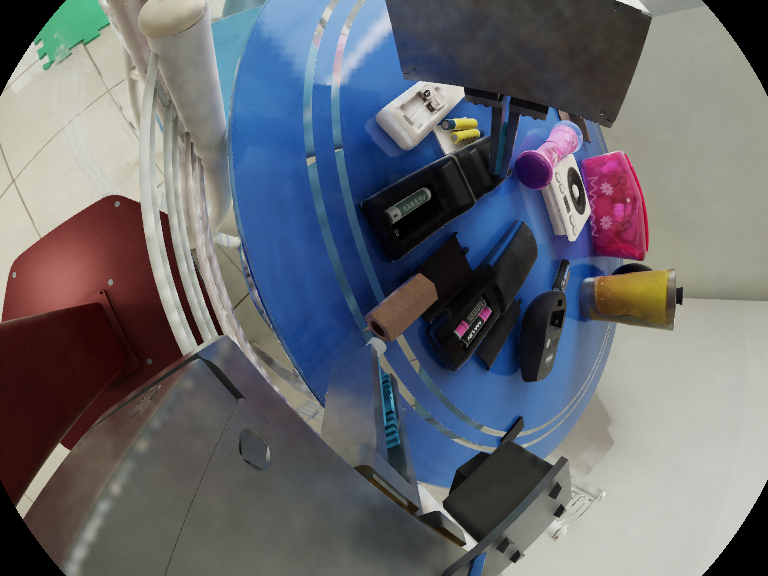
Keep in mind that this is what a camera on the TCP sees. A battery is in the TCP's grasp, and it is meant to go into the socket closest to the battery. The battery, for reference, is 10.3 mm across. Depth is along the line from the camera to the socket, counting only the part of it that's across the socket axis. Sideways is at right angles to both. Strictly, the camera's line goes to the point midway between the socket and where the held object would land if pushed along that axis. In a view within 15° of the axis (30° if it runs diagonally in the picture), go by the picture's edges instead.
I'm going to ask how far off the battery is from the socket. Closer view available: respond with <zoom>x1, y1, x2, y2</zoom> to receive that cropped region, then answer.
<zoom>330, 290, 430, 390</zoom>
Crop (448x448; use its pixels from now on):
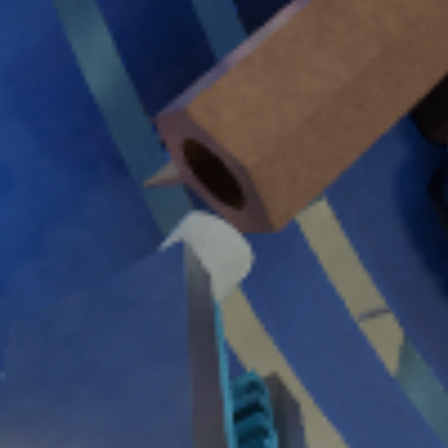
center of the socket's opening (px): (213, 174)
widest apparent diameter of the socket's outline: 91 px
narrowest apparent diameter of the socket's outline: 30 px
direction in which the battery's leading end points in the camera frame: [0.52, -0.58, 0.63]
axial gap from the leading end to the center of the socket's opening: 5.9 mm
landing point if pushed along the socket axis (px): (257, 205)
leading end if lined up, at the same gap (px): (180, 203)

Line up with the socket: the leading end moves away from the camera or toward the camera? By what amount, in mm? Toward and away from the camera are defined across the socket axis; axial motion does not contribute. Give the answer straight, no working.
4.7 mm away

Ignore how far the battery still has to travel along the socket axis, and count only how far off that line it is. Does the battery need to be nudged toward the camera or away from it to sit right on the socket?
Away from it

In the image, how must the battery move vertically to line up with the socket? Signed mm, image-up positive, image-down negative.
+6.7 mm

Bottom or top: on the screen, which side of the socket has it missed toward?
bottom

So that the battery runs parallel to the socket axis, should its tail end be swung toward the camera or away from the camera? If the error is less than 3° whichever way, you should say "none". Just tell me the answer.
away

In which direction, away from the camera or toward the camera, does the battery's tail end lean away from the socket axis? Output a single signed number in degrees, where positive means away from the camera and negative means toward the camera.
-12.8

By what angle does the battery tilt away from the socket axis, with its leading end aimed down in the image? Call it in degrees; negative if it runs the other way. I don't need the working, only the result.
-8.4
